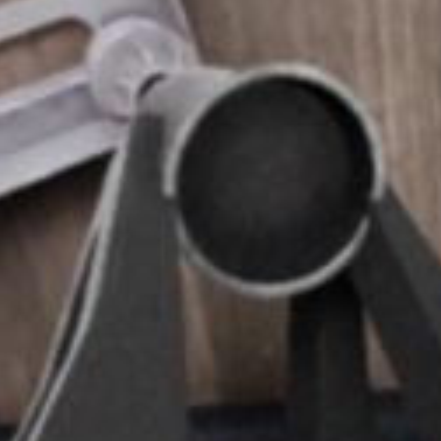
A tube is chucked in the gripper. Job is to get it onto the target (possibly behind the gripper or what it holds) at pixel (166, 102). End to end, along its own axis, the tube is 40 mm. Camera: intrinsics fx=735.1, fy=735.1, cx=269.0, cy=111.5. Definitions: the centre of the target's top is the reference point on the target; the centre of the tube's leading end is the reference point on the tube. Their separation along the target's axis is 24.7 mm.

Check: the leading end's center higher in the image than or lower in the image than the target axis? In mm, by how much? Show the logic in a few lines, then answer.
Leading end at [195, 134], target at [166, 102]
Gap along the axis ≈ 24.7 mm
Pushed straight on, it lands at [167, 102]
Its miss has a component of 0.4 px toward the bottom of the picture
Scale that way ≈ 4.93 px/mm
Offset = 0.4 / 4.93 = 0.1 mm
Final answer: 0.1 mm lower

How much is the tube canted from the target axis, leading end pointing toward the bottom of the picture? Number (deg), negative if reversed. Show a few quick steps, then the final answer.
Leading end at [195, 134]
30 mm back along its center line: [253, 167]
If it were straight, that would be at [248, 194]
The difference has a component of 25.9 px toward the top of the picture
At about 7.34 px/mm, that's 25.9 / 7.34 = 3.5 mm
Its rear end leans asin(3.5 / 30) = 7° that way, so its leading end points toward the bottom of the picture
Final answer: 7
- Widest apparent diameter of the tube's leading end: 136 px
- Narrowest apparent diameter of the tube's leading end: 130 px
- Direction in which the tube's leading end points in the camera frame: [-0.34, -0.11, 0.93]
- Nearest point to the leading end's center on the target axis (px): [194, 134]
